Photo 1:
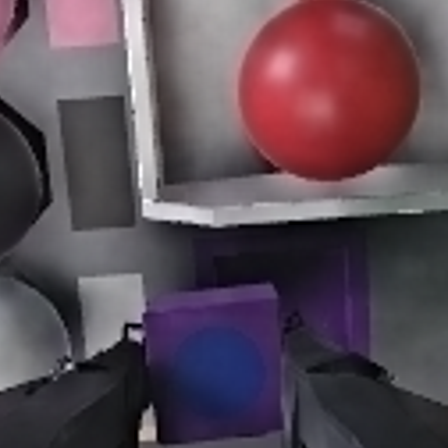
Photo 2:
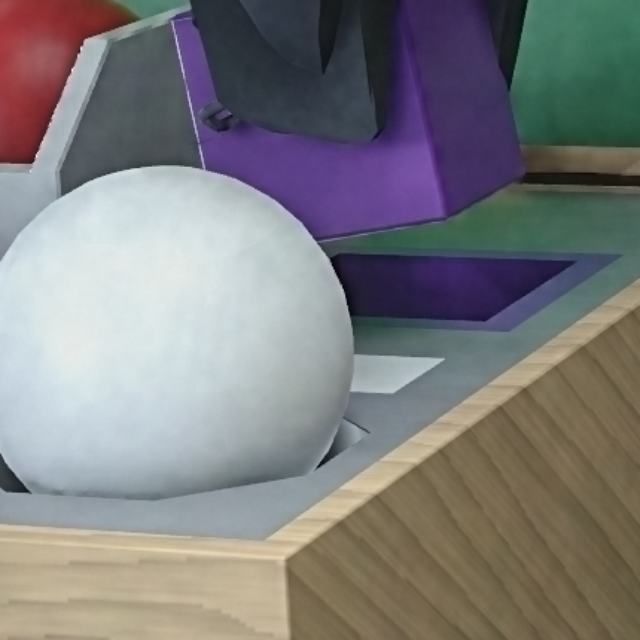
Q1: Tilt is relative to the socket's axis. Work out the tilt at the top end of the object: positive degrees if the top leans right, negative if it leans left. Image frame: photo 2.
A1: -9.0°
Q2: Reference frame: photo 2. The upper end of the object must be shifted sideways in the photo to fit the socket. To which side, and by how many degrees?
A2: Right, 9.0°
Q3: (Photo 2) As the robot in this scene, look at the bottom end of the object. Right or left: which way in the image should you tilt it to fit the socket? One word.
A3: left
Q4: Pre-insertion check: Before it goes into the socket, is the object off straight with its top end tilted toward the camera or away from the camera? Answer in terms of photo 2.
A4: Its top end is tilted 4.7° away from the camera.
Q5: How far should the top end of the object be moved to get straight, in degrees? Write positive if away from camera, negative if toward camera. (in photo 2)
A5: -4.7°
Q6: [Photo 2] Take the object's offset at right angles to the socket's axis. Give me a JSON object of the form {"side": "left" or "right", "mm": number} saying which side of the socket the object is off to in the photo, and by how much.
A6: {"side": "left", "mm": 2.5}
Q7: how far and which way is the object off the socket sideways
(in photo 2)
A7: 2.5 mm left
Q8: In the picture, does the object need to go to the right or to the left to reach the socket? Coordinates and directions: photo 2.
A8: It needs to go to the right.
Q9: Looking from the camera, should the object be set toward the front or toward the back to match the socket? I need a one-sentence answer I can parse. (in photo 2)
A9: It should be set toward the back.
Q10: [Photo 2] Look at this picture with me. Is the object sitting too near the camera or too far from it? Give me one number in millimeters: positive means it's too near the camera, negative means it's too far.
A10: +12.3 mm
